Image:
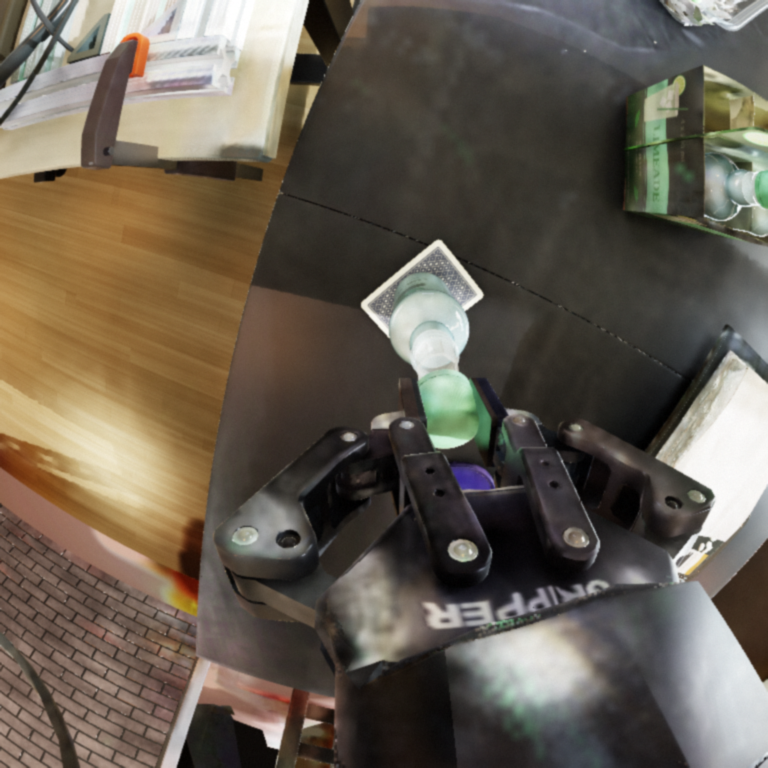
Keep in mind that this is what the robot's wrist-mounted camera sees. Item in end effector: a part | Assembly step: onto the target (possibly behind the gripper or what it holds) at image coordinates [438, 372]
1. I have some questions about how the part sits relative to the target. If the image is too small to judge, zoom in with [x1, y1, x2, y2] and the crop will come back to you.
[380, 320, 510, 450]
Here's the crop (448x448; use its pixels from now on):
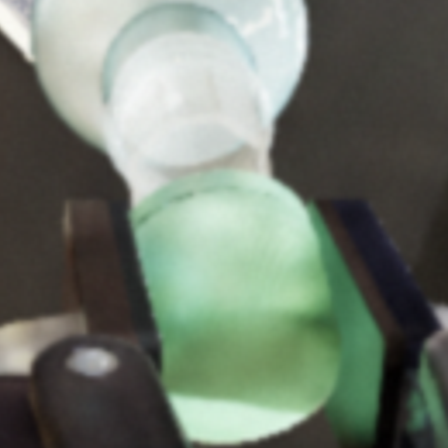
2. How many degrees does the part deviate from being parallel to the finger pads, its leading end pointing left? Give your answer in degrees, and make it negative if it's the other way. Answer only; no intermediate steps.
0
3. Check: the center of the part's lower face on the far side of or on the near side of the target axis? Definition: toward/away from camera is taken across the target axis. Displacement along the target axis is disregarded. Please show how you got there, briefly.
Leading end at x=213, y=243, target at x=200, y=181
Gap along the axis ≈ 15.4 mm
Pushed straight on, it lands at x=203, y=194
Its miss has a component of 13.1 px to the far side
Scale that way ≈ 6.77 px/mm
Offset = 13.1 / 6.77 = 1.9 mm
Answer: Far side
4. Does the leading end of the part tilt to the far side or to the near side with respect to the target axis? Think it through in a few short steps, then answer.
If it were straight, the part would be seen about 26° from end-on
It's seen about 45° from end-on
Its rear end leans 45 - 26 = 19° to the far side, so its leading end points to the near side
Answer: Near side
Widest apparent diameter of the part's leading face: 197 px
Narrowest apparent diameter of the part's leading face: 139 px
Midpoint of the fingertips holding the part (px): x=212, y=271
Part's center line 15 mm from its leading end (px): x=230, y=331
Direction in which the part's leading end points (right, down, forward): [-0.03, -0.68, 0.73]
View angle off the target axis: 24°
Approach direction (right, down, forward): [0.04, -0.42, 0.91]
